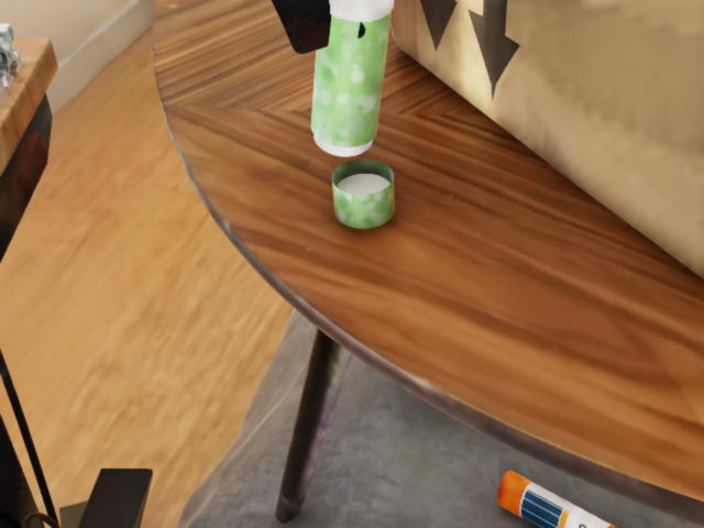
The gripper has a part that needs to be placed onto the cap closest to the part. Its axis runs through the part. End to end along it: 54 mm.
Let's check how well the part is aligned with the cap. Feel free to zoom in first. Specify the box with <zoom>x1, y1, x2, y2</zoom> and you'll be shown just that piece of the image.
<zoom>180, 0, 580, 400</zoom>
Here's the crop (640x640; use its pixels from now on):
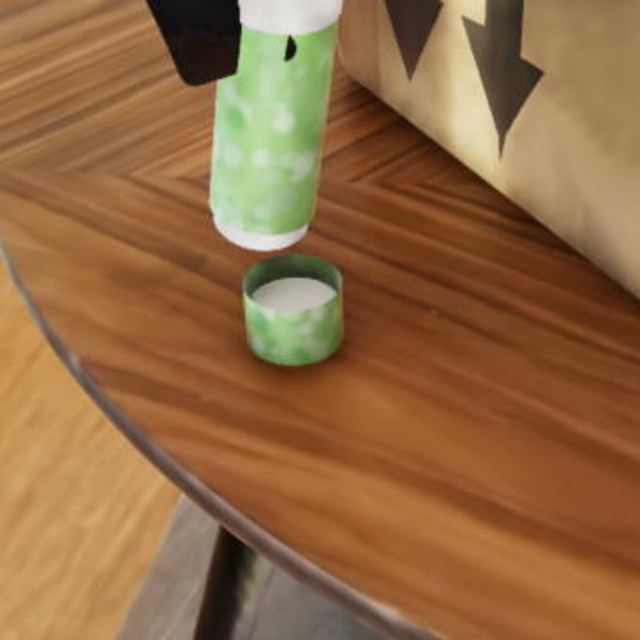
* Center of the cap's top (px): (294, 302)
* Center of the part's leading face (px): (260, 226)
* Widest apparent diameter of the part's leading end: 93 px
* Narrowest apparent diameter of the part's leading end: 54 px
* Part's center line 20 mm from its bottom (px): (268, 127)
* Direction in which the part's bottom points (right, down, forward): [-0.08, 0.73, 0.68]
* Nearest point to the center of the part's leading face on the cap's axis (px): (288, 202)
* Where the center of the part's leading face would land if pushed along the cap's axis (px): (267, 326)
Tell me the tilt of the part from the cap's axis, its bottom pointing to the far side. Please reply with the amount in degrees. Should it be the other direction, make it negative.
2
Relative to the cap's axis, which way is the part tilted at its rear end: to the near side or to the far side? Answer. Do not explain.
Near side
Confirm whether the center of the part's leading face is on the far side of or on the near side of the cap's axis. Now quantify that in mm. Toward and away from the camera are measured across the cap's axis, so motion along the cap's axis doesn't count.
Near side, 6.7 mm
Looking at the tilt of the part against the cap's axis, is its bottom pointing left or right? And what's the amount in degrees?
Left, 7 degrees
